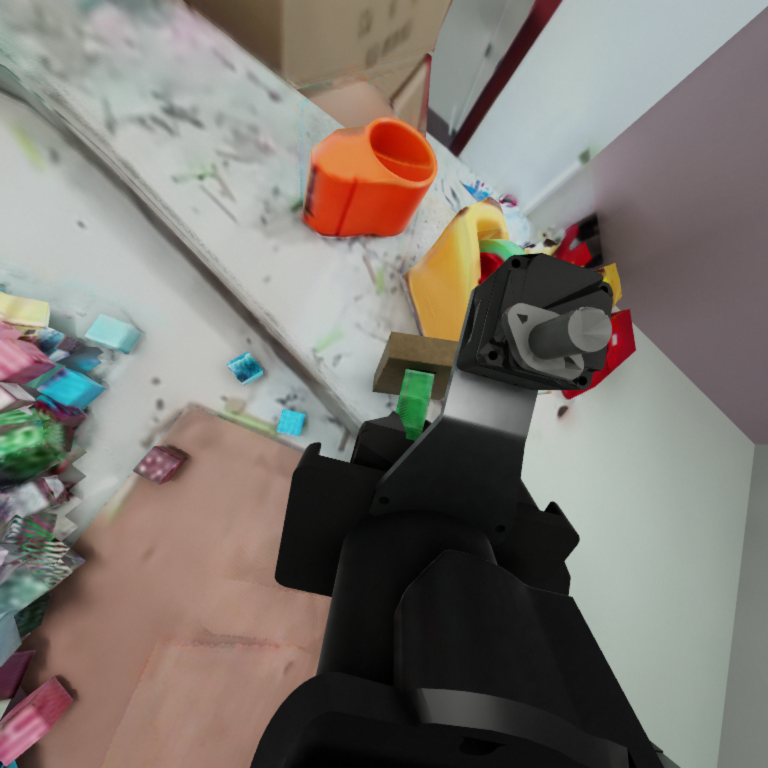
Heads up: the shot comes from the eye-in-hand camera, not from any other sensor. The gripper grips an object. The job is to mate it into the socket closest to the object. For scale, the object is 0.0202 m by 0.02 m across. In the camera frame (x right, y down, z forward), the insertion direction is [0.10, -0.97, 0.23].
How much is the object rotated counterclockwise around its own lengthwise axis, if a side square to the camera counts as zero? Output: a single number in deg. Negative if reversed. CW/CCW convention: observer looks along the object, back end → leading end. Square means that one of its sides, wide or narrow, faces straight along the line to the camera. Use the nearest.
5
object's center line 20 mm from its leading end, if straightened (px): [418, 402]
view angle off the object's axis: 73°
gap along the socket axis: 0.4 cm
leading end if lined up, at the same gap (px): [419, 378]
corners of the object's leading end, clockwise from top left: [405, 368], [434, 373], [433, 381], [407, 376]
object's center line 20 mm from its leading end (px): [414, 401]
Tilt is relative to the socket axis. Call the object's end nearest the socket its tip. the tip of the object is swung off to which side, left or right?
right
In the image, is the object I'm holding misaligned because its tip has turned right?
Yes
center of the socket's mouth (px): [419, 373]
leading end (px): [420, 375]
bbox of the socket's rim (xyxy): [403, 368, 437, 378]
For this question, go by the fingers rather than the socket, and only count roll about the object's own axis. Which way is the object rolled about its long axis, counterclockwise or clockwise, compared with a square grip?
counterclockwise
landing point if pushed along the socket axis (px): [420, 370]
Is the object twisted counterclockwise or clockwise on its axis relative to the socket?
counterclockwise
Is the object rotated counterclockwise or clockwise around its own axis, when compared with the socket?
counterclockwise
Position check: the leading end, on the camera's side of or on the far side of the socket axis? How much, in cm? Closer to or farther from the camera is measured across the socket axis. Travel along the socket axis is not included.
Unclear from this view: probably between 1.6 cm to the camera's side and 0.4 cm to the camera's side. I'd look again from closer, or from another side.
